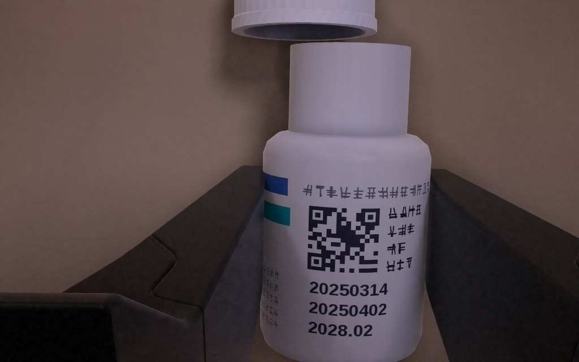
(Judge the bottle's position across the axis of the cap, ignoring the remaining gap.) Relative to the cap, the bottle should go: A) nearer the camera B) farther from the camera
B
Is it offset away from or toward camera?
Toward
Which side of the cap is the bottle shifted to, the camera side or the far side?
The camera side, 8.4 mm.
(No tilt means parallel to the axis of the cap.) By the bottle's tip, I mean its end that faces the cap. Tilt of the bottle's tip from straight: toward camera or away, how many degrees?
Toward, 2°
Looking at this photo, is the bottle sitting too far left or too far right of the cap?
It's sitting too far right.
